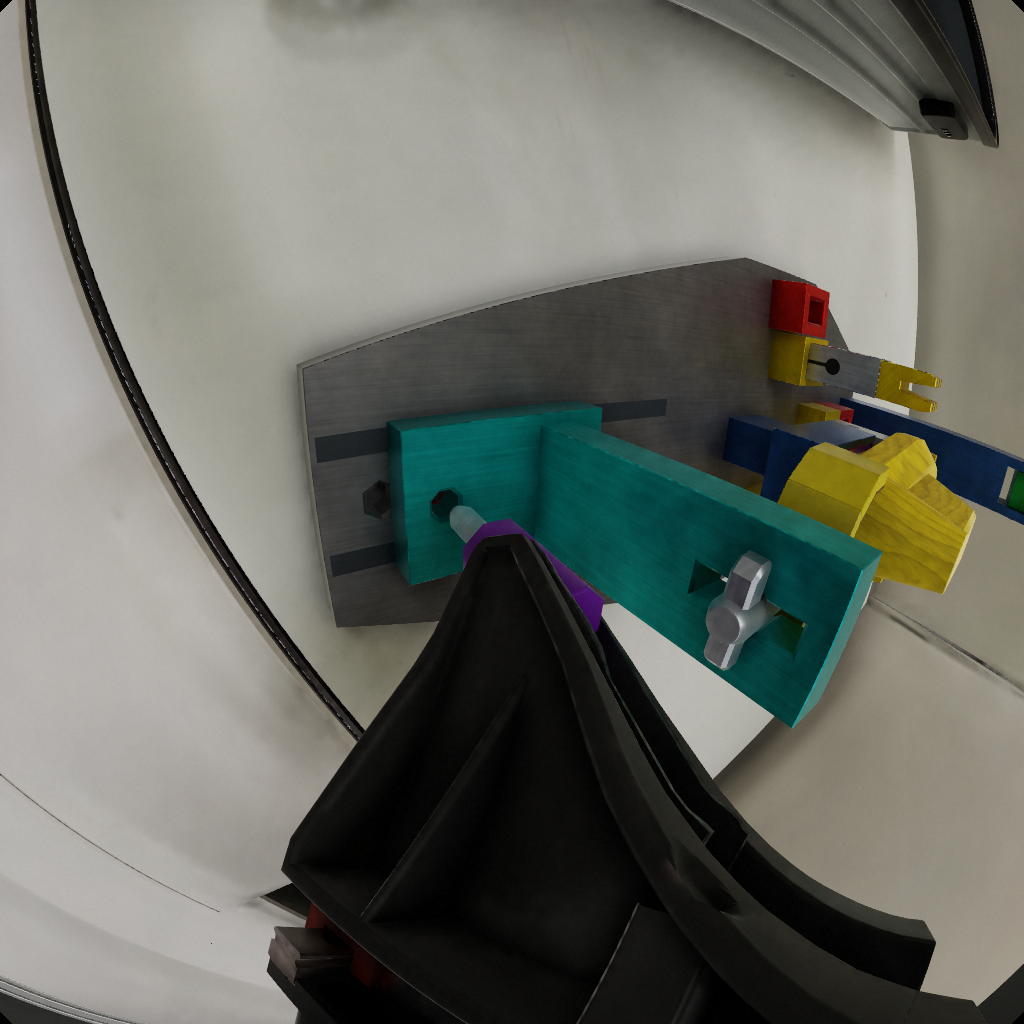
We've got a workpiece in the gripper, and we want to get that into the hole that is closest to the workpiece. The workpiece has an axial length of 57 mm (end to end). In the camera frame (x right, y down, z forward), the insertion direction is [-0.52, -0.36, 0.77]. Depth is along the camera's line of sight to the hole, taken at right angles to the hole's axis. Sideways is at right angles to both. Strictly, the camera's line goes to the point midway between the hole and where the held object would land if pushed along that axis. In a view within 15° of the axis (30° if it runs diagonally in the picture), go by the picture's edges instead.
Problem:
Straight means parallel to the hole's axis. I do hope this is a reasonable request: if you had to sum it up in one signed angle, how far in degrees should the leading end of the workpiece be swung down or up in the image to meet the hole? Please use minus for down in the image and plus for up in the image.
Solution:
-3.4°

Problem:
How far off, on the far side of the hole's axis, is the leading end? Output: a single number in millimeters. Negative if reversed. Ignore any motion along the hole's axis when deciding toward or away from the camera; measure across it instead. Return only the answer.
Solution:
-3

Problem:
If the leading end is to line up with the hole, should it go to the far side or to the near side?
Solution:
Far side
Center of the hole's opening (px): (446, 505)
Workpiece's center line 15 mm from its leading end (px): (479, 536)
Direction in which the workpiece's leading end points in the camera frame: [-0.49, -0.41, 0.77]
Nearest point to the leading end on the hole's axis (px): (464, 519)
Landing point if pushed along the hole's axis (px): (440, 498)
